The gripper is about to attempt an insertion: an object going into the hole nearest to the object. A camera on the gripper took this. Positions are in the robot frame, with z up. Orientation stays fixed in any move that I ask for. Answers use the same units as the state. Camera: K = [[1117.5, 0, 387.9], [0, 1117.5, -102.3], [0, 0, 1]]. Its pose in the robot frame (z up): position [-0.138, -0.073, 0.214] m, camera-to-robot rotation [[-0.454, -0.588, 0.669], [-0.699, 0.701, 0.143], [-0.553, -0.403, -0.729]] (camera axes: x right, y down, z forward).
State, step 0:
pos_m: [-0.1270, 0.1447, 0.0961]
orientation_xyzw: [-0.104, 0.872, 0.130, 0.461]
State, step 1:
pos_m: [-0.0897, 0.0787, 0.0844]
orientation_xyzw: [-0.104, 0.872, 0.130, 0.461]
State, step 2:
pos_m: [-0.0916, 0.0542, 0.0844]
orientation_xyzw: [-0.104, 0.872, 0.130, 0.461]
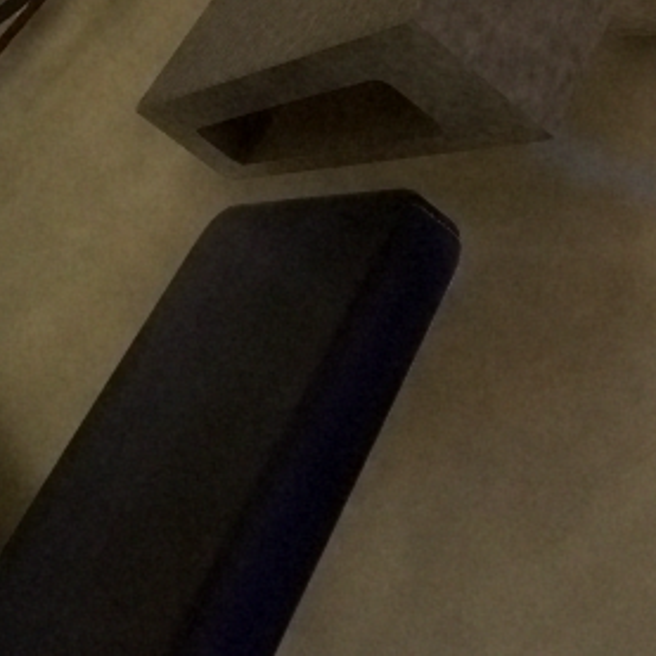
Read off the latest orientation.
[-0.104, 0.872, 0.130, 0.461]
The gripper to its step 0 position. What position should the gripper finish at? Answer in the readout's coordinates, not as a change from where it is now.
[-0.1270, 0.1447, 0.0961]
